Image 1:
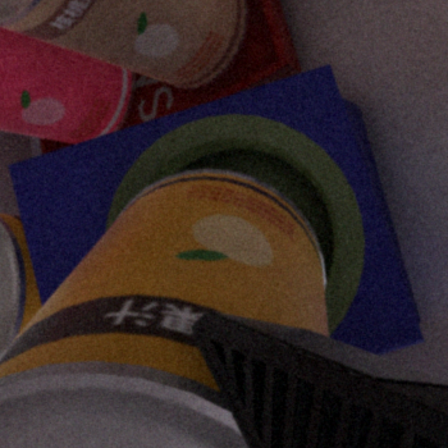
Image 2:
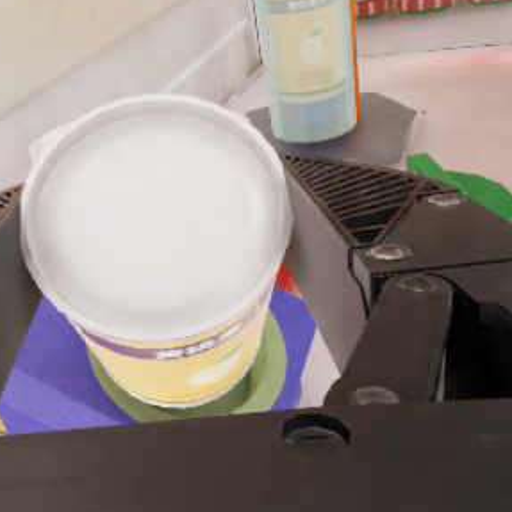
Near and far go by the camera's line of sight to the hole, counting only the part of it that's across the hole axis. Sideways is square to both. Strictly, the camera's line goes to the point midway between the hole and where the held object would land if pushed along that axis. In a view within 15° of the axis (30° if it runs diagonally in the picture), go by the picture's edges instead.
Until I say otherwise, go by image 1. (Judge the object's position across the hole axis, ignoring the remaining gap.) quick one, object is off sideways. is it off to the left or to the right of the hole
to the left
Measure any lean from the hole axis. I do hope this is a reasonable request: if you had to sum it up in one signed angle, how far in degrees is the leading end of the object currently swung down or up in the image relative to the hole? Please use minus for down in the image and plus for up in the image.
+22°
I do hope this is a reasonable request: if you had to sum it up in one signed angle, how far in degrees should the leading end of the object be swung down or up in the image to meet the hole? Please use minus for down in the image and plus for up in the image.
-22°
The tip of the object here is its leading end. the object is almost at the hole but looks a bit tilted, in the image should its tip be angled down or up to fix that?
its tip should be angled down.
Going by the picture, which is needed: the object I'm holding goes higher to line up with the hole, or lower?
higher
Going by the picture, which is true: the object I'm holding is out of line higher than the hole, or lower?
lower
